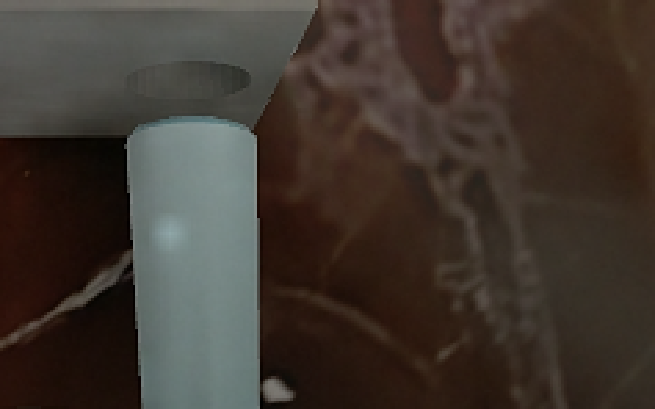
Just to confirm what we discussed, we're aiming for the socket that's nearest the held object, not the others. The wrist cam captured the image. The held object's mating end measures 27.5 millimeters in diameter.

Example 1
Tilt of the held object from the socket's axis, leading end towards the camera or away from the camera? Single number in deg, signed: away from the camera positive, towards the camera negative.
2
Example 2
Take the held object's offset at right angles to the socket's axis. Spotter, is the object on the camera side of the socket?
Yes
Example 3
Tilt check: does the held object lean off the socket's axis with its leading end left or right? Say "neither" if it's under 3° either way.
neither
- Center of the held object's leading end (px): [190, 128]
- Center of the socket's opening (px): [187, 81]
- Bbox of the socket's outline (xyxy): [124, 60, 251, 100]
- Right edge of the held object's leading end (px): [250, 127]
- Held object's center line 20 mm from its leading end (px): [193, 222]
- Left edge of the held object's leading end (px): [131, 130]
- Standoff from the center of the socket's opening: 13 mm
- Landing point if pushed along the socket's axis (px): [188, 73]
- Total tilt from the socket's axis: 2°
